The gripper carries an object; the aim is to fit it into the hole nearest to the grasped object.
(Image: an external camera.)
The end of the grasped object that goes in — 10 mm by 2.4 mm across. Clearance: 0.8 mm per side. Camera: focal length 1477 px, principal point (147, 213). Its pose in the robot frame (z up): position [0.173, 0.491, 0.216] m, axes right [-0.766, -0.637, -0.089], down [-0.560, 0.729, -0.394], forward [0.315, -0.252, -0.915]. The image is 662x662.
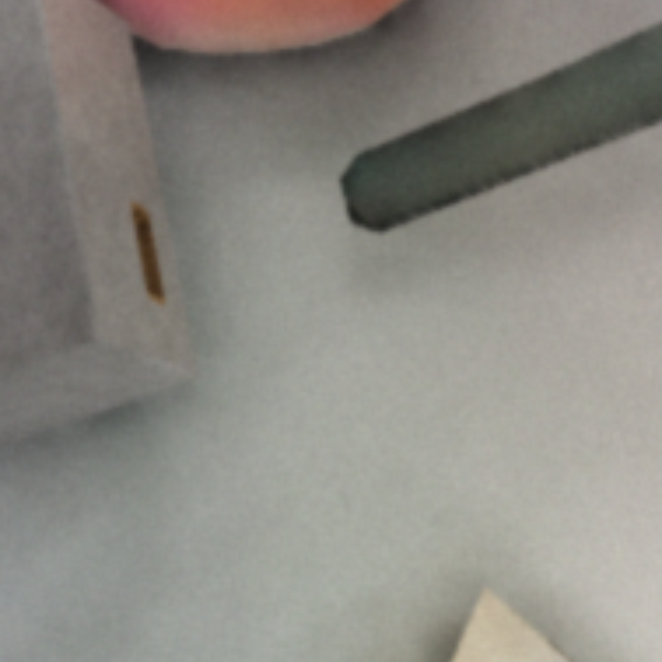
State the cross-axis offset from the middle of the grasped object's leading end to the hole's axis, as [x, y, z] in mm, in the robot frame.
[2.8, -3.8, -2.3]
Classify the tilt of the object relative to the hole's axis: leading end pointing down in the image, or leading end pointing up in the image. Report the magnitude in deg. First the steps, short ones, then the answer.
Leading end at (348, 202)
30 mm back along its center line: (600, 95)
If it were straight, that would be at (602, 102)
The difference has a component of 7.2 px up in the image
At about 9.44 px/mm, that's 7.2 / 9.44 = 0.8 mm
Its back end leans asin(0.8 / 30) = 2° that way, so its leading end points down in the image
Final answer: 2 degrees down
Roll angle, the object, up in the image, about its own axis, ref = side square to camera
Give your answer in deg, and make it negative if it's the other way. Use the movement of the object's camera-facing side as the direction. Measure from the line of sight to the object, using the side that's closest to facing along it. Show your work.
Across its leading end, its midline runs from (340, 171) to (355, 233)
Square to the camera, that would run from (333, 168) to (362, 235)
So it's rolled about 32° up in the image
Final answer: 32
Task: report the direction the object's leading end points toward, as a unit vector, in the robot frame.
[0.56, 0.71, -0.43]
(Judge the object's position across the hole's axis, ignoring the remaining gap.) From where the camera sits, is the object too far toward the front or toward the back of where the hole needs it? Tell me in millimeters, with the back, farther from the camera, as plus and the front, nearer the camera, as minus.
-4.2 mm
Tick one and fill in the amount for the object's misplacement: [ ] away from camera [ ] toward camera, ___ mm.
Toward camera, 4.2 mm
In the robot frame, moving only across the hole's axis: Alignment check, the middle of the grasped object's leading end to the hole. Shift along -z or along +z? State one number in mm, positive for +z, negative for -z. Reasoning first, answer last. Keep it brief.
Move down in the image ≈ -3.2 mm, along [-0.81, 0.45, -0.37]
Move farther from the camera ≈ 4.2 mm, along [0.06, -0.57, -0.82]
z: -3.2 × -0.37 + 4.2 × -0.82 = -2.3 mm
Final answer: -2.3
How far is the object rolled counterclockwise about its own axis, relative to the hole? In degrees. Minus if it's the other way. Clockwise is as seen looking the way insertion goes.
-7
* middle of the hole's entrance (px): (147, 252)
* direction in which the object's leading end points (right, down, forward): [-0.84, 0.37, 0.39]
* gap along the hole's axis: 27.7 mm
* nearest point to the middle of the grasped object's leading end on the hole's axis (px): (347, 172)
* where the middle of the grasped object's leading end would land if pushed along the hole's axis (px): (143, 282)
